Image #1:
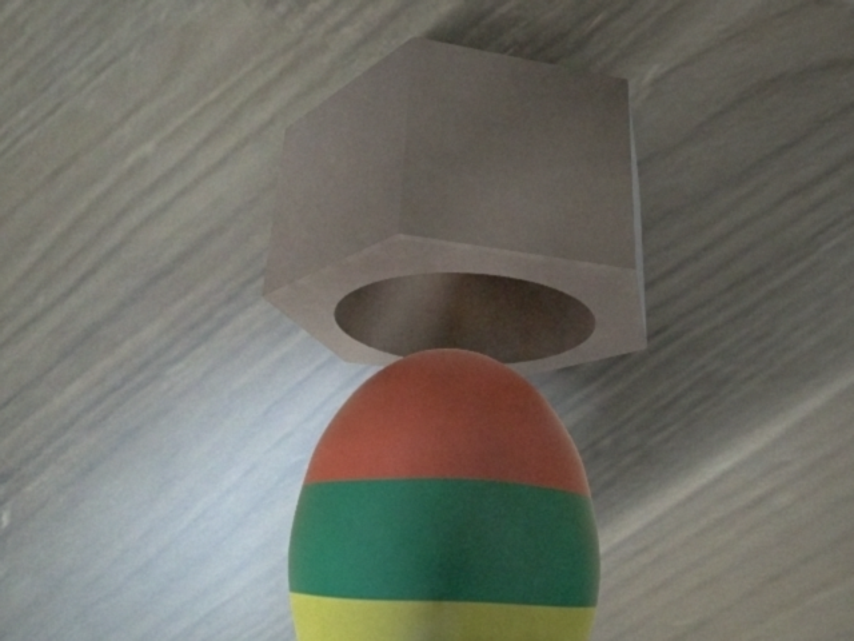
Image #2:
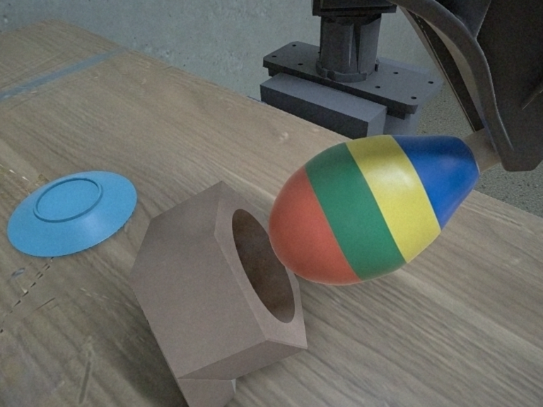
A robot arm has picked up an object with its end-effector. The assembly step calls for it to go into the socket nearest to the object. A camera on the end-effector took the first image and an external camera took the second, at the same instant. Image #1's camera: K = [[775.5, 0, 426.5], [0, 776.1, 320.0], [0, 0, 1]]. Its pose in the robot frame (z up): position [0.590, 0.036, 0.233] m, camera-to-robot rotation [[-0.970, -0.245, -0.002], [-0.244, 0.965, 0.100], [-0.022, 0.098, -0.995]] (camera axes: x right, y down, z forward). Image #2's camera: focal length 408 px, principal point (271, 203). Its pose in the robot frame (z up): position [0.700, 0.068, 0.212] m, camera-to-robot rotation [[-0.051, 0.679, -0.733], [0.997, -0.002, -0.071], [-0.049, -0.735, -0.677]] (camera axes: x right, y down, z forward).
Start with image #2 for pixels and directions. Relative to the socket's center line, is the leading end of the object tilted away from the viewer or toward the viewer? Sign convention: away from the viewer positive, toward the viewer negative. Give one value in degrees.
-1

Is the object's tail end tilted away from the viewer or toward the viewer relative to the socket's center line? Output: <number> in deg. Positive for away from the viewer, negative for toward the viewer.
1

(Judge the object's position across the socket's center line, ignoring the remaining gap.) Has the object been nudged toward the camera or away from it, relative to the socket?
Toward it

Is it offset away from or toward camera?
Toward

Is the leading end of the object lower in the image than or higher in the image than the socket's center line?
higher

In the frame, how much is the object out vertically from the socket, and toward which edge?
4 mm, toward the top edge

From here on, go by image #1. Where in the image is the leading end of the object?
(450, 353)

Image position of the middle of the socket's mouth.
(463, 325)

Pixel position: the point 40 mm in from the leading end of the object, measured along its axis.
(443, 558)

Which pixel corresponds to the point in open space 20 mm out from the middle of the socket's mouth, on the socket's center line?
(459, 415)

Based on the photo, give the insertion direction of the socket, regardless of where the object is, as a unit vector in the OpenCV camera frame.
[0.05, -0.93, 0.35]

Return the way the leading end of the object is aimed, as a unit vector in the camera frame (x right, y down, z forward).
[0.04, -0.94, 0.34]

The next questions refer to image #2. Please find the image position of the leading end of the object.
(275, 250)

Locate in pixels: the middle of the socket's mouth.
(265, 263)

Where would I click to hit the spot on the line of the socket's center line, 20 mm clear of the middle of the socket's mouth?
(303, 245)

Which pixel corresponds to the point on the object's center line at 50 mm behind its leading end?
(380, 198)

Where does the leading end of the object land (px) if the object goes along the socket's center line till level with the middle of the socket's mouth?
(256, 258)

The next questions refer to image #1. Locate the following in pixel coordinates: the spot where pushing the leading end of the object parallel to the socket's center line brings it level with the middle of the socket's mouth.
(452, 311)

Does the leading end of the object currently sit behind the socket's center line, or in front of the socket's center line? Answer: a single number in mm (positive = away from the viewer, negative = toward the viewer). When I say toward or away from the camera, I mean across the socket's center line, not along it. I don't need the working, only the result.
-9
